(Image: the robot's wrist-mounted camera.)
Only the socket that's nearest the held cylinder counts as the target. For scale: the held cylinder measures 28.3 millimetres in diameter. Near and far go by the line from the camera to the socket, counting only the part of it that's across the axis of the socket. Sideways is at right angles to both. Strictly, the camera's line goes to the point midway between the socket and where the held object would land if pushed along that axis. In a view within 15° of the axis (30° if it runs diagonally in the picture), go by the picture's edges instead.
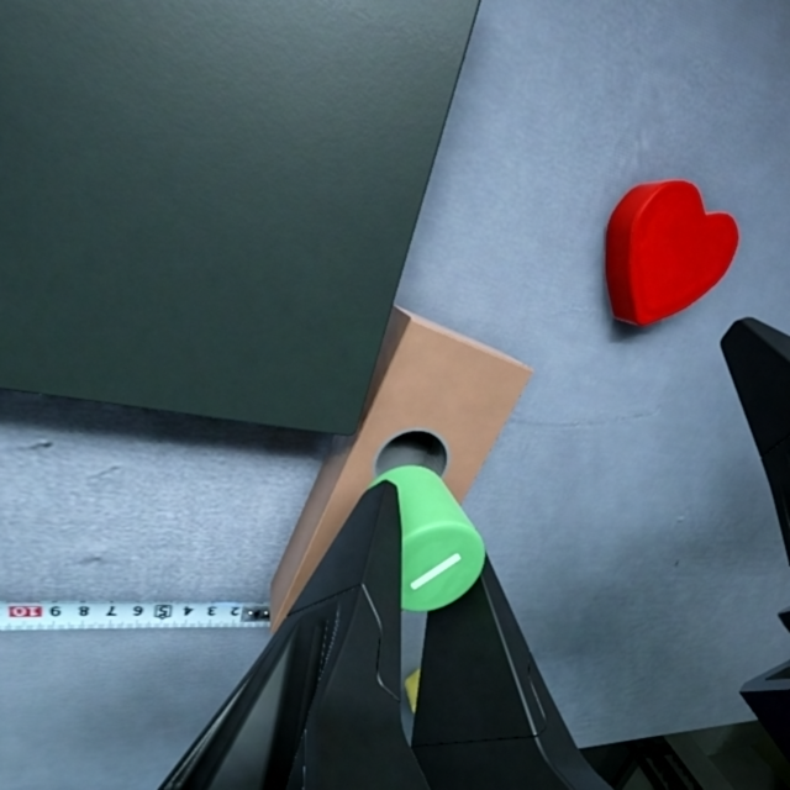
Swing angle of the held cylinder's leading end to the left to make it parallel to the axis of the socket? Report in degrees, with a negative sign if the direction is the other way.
-1
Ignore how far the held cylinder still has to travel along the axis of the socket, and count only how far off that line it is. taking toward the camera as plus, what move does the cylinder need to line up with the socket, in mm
-10.3 mm
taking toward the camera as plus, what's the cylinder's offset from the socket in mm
+10.3 mm
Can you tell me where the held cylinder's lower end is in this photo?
[402, 503]
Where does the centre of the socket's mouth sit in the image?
[412, 464]
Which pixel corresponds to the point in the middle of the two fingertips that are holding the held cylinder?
[414, 507]
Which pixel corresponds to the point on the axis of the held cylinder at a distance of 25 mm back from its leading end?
[430, 561]
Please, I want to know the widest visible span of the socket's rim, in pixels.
75 px
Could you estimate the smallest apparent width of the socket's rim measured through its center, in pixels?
61 px
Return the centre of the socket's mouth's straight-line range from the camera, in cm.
16.4 cm
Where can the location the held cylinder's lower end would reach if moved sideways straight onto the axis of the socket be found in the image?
[439, 512]
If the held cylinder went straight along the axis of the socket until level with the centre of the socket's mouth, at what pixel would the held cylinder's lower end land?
[380, 455]
